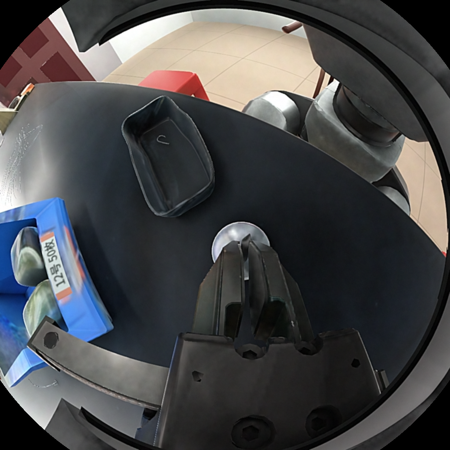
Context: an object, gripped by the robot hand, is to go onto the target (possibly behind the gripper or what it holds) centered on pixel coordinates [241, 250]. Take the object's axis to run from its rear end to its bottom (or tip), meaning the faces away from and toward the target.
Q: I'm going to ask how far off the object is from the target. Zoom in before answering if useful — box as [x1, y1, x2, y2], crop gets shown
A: [160, 190, 280, 310]
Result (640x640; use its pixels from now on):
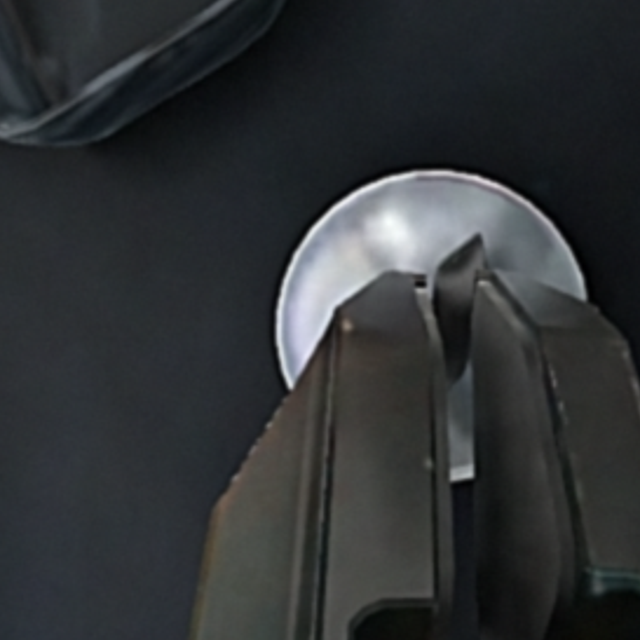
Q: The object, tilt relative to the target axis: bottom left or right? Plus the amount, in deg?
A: Unclear from this view: probably between 20° left and 9° right. A closer look or another angle would help.
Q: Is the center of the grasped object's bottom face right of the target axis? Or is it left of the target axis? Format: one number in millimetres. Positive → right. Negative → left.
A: 3
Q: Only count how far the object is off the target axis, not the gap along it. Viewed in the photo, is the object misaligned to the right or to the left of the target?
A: Right
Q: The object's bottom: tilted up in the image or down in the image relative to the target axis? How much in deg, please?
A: Can't tell exactly from this view: probably between 32° up and 2° up. A closer look or another angle would help.
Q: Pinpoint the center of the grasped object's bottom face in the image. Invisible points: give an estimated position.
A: (453, 314)
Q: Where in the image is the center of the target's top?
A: (432, 323)
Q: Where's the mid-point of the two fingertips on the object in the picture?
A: (458, 289)
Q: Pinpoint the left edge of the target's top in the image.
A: (278, 325)
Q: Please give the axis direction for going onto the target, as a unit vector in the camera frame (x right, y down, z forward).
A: [0.12, 0.22, 0.97]
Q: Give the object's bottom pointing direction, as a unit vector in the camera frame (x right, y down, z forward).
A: [0.02, -0.13, 0.99]
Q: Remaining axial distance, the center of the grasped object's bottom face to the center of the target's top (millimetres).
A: Can't tell exactly when looking along the axis: probably 2 to 14 mm. A side view would settle it.
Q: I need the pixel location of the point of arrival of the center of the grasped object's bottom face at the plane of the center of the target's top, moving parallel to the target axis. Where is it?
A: (454, 317)
